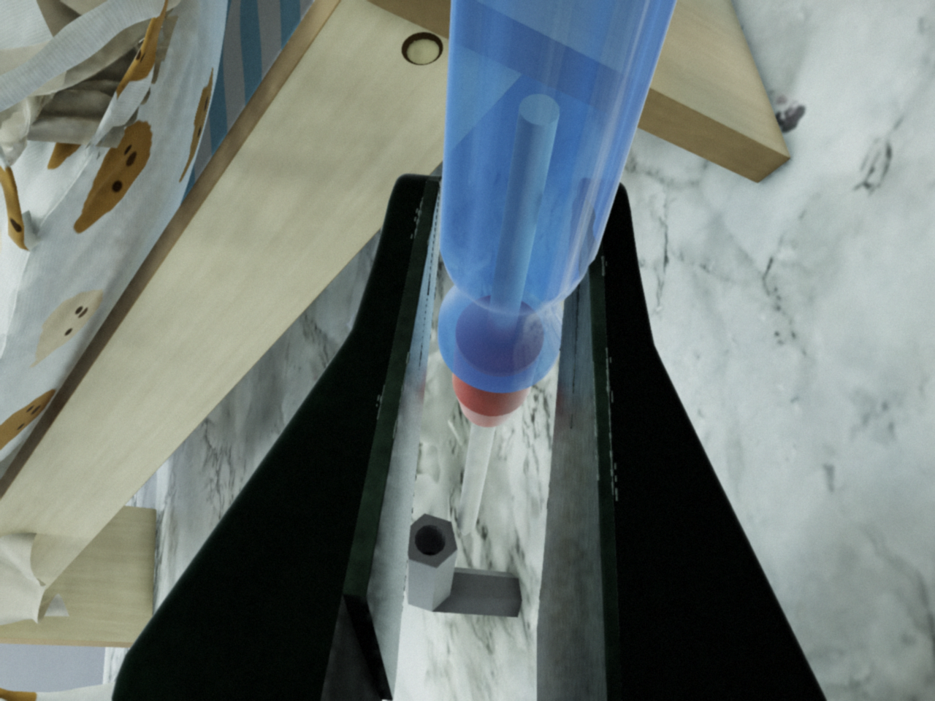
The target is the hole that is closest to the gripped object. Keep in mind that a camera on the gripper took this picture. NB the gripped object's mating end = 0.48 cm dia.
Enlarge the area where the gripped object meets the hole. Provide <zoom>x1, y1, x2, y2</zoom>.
<zoom>330, 420, 520, 610</zoom>
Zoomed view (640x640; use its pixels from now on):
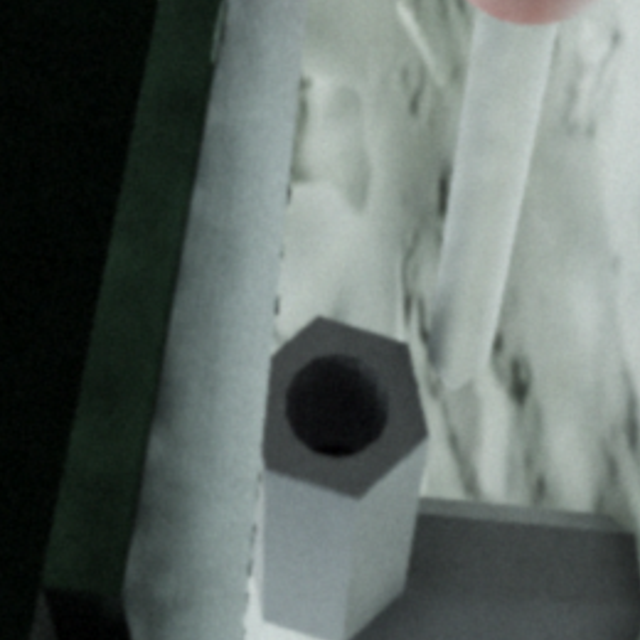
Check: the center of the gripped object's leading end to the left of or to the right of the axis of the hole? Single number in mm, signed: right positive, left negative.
8.7
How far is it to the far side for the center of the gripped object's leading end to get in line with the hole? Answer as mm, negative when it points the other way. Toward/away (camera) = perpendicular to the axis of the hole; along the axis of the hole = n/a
-2.4
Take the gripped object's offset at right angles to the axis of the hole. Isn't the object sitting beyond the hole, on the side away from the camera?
Yes
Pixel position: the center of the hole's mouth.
(337, 405)
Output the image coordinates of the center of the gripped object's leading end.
(453, 381)
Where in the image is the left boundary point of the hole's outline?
(285, 398)
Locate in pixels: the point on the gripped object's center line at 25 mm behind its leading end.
(471, 277)
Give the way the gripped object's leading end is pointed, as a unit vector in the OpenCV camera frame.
[-0.05, 0.46, 0.89]
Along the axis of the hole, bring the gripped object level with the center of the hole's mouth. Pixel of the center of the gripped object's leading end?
(451, 389)
